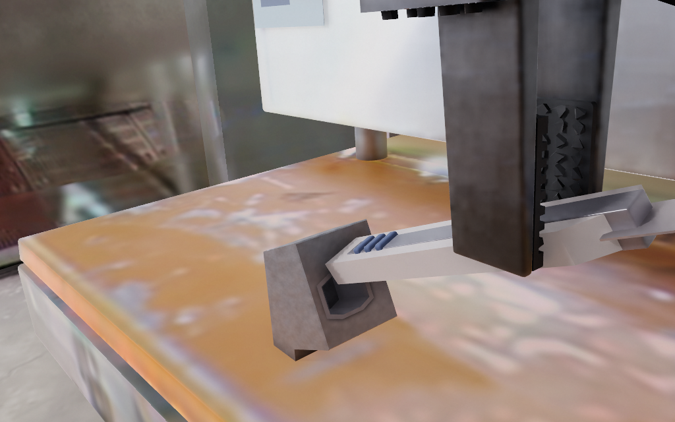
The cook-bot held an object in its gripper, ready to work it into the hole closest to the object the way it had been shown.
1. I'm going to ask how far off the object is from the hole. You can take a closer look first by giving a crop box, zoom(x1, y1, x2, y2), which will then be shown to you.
zoom(270, 170, 460, 360)
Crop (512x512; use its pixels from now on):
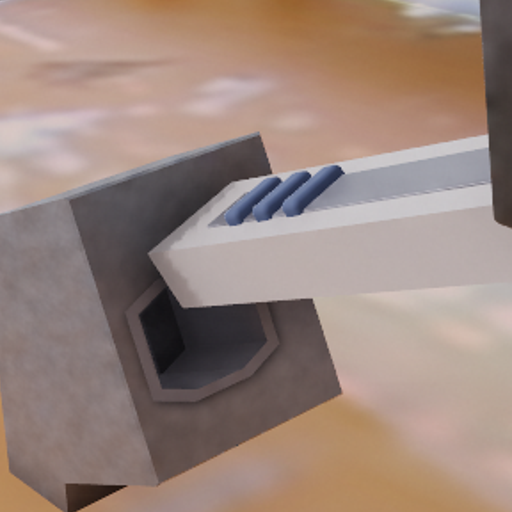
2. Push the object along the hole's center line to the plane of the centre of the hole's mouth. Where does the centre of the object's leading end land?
(203, 245)
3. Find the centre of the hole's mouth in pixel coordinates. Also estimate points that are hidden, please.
(204, 328)
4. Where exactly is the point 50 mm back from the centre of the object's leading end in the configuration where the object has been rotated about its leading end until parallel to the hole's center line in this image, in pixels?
(433, 201)
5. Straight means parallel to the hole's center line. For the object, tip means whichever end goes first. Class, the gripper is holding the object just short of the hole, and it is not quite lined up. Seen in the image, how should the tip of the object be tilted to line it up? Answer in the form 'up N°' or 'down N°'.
down 1.5°
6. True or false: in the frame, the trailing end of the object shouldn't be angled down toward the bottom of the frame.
True
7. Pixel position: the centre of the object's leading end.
(207, 244)
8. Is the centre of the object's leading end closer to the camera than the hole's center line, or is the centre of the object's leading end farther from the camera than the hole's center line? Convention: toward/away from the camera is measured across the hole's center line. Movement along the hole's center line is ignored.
farther
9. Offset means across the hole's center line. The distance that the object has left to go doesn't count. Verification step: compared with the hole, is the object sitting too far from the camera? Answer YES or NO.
YES
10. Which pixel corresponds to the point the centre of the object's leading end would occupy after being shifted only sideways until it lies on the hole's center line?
(208, 327)
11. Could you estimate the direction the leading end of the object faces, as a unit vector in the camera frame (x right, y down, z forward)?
[-0.52, 0.15, 0.84]
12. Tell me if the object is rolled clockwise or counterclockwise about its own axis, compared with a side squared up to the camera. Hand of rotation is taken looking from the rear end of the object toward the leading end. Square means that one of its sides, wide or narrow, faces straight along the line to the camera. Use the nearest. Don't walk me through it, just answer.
counterclockwise
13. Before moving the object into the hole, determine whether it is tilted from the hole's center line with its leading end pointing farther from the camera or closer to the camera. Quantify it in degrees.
farther, 2.5°
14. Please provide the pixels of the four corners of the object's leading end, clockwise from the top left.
(147, 253), (231, 182), (264, 235), (182, 308)
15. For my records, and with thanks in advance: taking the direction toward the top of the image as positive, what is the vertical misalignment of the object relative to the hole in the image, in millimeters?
+12.5 mm
